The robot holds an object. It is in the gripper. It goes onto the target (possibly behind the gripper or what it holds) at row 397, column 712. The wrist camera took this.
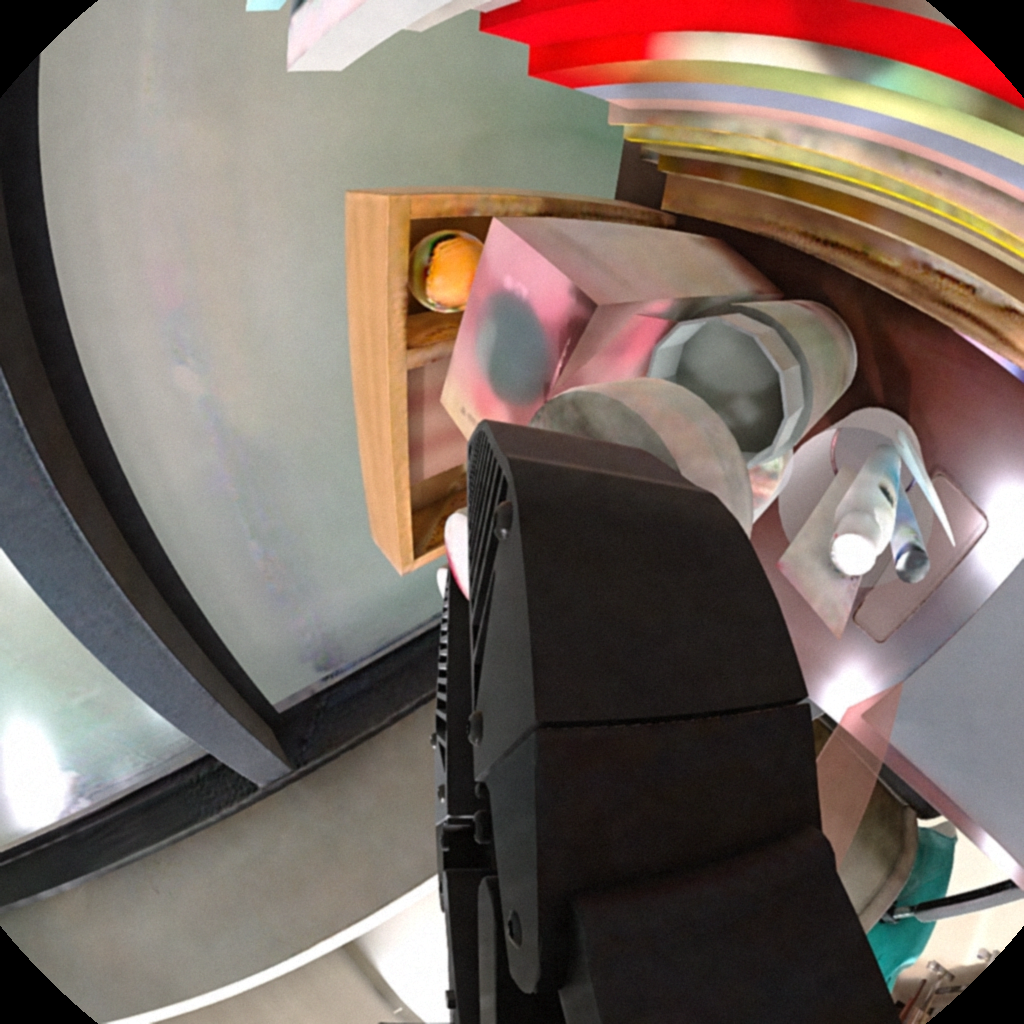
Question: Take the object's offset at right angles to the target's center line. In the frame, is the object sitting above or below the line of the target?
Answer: Below
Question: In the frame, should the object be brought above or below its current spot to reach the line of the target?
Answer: Above
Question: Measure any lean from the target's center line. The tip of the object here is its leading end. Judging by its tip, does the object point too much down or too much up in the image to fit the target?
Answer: down
